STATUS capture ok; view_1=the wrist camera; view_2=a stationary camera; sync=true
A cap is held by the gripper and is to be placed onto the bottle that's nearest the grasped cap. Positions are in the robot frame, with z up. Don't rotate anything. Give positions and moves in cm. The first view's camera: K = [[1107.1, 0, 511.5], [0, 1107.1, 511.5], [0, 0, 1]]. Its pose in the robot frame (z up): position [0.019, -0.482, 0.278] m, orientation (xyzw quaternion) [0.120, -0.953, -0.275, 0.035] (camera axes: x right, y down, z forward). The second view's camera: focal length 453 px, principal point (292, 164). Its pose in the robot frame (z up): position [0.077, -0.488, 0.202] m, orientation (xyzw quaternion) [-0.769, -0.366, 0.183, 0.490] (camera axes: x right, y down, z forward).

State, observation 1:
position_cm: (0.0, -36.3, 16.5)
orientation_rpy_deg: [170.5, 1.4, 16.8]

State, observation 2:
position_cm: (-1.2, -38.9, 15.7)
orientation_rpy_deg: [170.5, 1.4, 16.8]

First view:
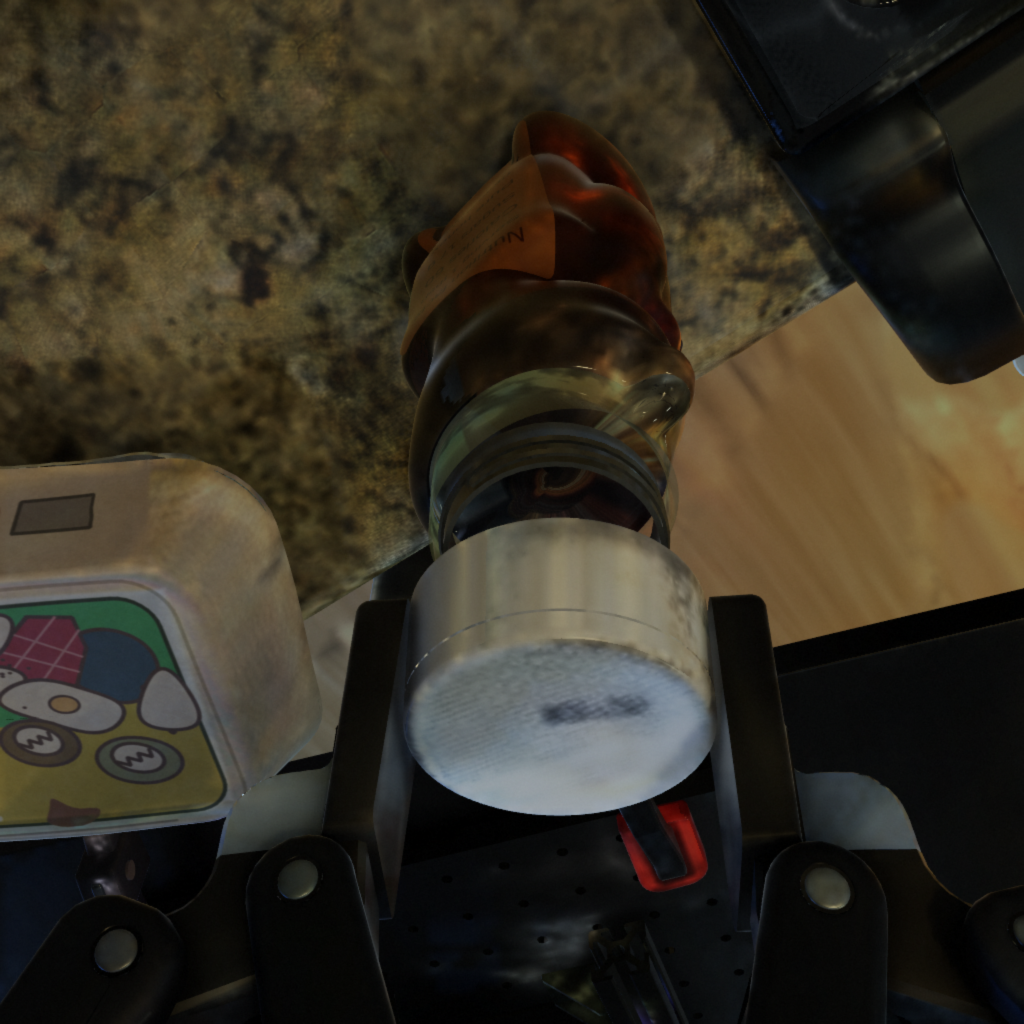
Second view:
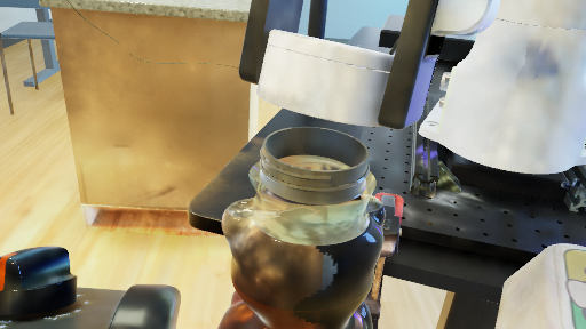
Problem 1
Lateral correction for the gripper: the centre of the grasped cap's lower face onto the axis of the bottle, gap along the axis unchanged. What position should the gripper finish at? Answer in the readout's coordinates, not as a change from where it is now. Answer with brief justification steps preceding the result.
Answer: Now at (-1.2, -38.9, 15.7)
Move by (0.0, -0.2, 0.0)
x: -1.2 + 0.0 = -1.2
y: -38.9 - 0.2 = -39.1
z: 15.7 + 0.0 = 15.7
Answer: (-1.2, -39.1, 15.7)
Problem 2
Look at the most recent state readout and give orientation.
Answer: [170.5, 1.4, 16.8]
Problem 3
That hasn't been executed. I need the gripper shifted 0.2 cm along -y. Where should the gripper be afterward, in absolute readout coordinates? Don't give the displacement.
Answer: (-1.2, -39.1, 15.7)
